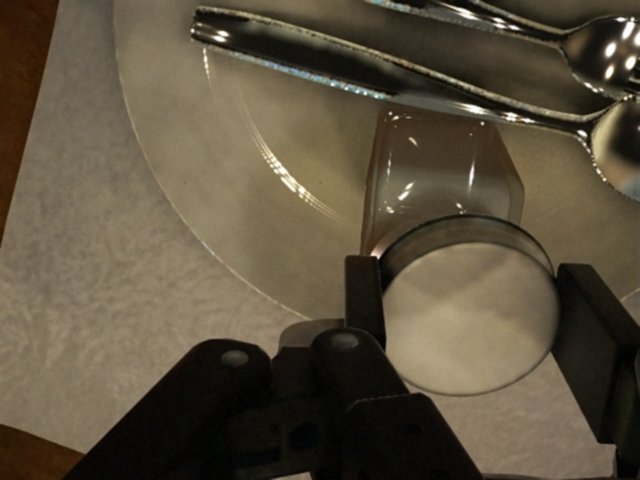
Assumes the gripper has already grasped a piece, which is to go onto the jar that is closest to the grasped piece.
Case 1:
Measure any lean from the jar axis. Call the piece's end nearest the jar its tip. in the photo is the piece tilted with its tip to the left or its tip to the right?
left

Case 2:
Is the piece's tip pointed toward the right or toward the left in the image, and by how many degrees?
Toward the left, 5°

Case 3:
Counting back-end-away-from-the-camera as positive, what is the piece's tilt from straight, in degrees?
7 degrees

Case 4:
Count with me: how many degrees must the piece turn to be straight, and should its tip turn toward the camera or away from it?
7 degrees, away from the camera.

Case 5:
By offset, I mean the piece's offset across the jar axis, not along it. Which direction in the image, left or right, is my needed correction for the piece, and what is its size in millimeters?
Left, 4.3 mm

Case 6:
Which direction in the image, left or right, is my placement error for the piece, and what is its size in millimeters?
Right, 4.3 mm

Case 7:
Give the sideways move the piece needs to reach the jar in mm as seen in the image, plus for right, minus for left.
-4.3 mm
